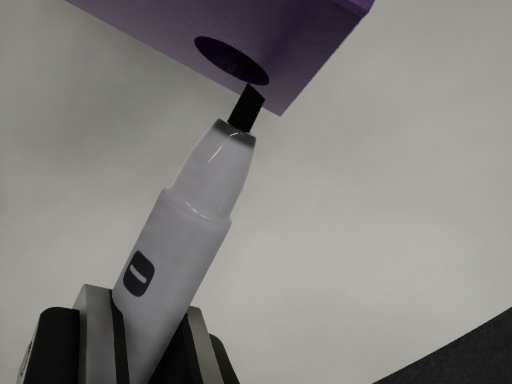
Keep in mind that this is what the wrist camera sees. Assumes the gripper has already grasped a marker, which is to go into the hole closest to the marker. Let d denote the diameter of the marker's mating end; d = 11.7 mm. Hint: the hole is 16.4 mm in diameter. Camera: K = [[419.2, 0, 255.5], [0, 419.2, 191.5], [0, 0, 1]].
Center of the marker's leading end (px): (258, 87)
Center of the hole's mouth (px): (231, 62)
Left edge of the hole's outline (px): (194, 40)
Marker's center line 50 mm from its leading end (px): (152, 295)
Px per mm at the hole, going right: 5.2
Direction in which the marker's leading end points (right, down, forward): [0.46, -0.86, -0.21]
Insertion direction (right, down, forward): [0.46, -0.89, 0.06]
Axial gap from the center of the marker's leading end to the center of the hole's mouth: 2.1 mm
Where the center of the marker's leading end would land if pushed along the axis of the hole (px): (262, 78)
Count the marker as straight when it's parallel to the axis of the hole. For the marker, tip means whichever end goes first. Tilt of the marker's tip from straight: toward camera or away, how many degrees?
Toward, 15°
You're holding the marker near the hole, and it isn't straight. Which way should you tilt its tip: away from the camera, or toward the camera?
away
